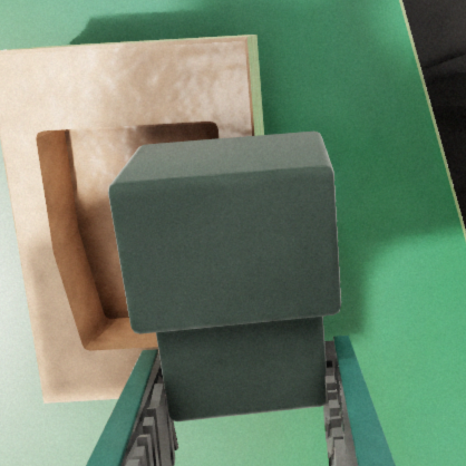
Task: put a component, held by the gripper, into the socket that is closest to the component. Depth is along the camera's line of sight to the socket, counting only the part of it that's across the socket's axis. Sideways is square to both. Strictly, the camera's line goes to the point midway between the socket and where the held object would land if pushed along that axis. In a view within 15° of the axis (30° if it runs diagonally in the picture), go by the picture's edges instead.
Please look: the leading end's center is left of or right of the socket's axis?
Right
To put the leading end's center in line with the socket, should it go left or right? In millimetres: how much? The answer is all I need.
25.3 mm left
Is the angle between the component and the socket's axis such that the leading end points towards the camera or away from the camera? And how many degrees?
2.2 degrees towards
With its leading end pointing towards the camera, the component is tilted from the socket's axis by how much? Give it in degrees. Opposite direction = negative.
2.2
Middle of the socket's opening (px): (140, 240)
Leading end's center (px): (242, 248)
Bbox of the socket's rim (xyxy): [35, 121, 227, 349]
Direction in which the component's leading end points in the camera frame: [-0.07, -0.26, 0.96]
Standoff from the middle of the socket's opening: 5.3 mm
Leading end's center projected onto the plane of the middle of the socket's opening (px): (244, 240)
